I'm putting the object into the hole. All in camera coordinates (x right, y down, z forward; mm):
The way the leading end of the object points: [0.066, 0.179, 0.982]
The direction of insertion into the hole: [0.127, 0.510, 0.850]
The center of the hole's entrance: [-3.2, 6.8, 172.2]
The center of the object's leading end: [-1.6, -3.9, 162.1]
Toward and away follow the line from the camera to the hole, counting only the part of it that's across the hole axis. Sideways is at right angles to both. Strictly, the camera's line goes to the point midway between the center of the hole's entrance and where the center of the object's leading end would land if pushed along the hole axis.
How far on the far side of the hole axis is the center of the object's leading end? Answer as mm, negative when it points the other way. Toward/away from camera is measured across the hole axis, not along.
+3.1
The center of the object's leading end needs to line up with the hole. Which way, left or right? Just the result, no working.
left
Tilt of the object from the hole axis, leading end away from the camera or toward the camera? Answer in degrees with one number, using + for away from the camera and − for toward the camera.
+20.7
